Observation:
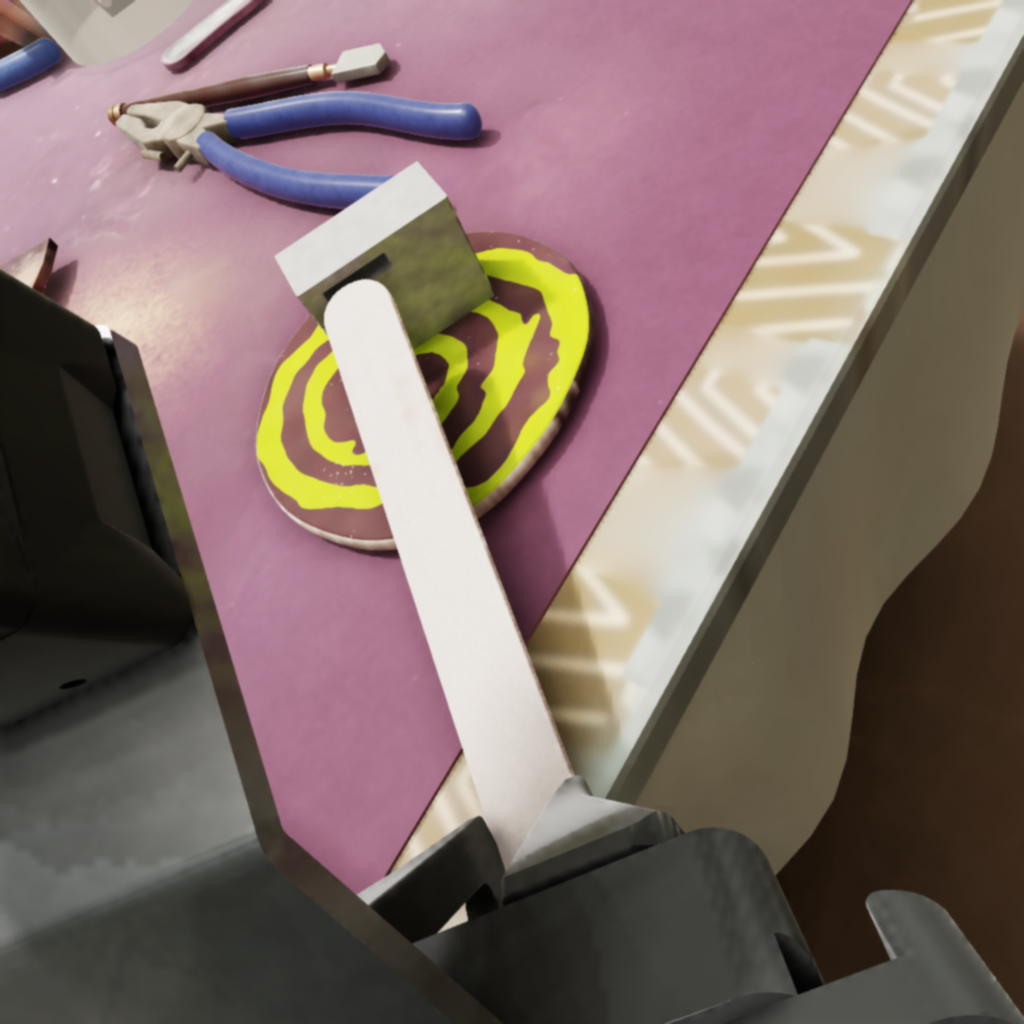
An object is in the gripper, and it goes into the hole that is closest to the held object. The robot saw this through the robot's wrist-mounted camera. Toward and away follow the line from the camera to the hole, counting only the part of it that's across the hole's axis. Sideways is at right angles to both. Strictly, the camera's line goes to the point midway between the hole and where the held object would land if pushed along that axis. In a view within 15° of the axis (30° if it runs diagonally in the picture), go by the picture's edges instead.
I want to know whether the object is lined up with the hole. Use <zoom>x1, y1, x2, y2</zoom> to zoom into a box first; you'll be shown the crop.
<zoom>250, 180, 560, 490</zoom>
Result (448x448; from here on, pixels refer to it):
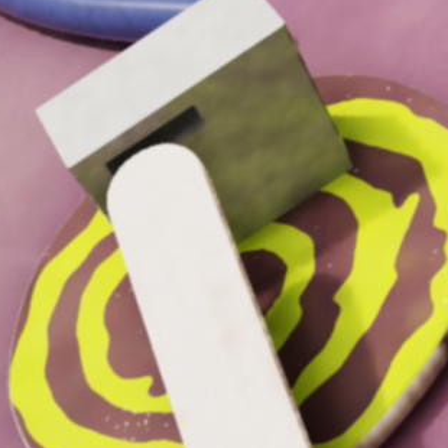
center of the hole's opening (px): (155, 144)
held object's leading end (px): (145, 156)
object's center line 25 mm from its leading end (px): (181, 258)
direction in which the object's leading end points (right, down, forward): [-0.34, -0.84, 0.42]
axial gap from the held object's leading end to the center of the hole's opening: 4.2 mm
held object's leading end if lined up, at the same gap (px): (163, 156)
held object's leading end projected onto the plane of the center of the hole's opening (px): (138, 144)
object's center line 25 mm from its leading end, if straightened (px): (192, 230)

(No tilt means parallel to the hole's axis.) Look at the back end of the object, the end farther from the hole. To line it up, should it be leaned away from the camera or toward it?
Toward it

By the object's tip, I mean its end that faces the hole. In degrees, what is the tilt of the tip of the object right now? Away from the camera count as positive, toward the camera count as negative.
-11°

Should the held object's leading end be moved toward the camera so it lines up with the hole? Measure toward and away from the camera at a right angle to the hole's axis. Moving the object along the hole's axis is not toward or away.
no

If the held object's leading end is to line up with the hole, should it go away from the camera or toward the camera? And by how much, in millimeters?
2.1 mm away

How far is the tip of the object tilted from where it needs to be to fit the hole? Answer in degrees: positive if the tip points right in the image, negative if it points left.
+10°

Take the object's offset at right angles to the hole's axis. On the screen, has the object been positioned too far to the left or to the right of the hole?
It has been positioned too far to the left.
